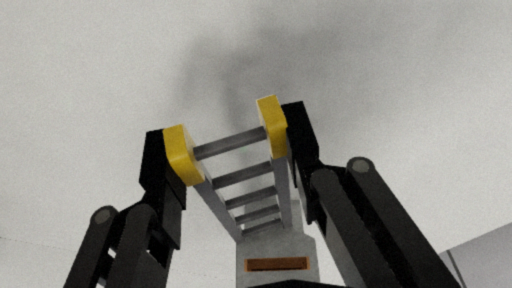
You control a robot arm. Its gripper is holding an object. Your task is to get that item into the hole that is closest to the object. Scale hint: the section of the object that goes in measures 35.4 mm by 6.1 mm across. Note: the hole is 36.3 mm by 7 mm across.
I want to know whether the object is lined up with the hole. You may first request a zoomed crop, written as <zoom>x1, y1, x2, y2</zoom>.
<zoom>200, 118, 370, 288</zoom>
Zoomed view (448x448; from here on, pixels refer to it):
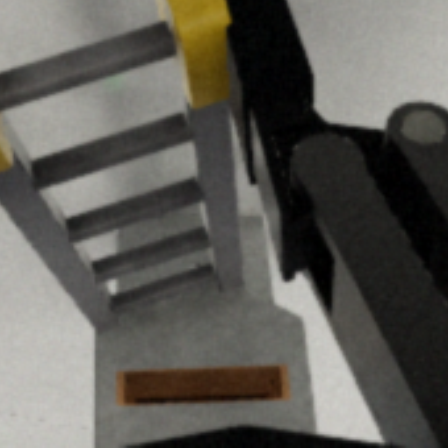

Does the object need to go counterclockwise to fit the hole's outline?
No

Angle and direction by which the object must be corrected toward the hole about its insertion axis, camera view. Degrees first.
15° clockwise

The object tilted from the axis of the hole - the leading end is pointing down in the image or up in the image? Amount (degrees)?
0°

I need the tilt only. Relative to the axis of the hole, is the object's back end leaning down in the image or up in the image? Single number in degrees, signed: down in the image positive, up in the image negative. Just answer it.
0

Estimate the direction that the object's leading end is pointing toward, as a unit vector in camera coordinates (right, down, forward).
[0.12, 0.51, 0.85]

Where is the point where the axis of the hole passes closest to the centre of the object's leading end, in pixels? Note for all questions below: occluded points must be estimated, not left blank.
[202, 382]

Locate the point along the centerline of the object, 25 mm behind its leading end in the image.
[159, 274]

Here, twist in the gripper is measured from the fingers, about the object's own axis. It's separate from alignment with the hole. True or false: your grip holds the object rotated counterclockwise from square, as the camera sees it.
True

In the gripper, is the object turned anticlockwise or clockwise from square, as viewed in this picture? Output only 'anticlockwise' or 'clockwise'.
anticlockwise

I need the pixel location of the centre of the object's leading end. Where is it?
[171, 305]

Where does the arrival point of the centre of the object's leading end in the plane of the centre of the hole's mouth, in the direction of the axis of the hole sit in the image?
[171, 309]

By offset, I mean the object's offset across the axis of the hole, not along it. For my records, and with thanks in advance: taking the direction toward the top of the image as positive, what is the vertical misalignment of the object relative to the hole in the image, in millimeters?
+17.3 mm

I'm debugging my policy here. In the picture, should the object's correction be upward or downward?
Downward

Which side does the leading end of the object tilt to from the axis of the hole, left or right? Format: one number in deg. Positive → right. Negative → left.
+4

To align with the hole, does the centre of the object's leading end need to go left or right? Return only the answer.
Right

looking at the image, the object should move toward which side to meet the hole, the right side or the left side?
the right side

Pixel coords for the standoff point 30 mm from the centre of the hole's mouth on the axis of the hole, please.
[203, 359]

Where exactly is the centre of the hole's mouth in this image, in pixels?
[202, 385]

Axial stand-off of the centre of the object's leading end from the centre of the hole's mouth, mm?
Unclear when looking along the axis: probably 0 to 13 mm. A side view would settle it.

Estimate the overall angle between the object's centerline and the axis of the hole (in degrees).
4
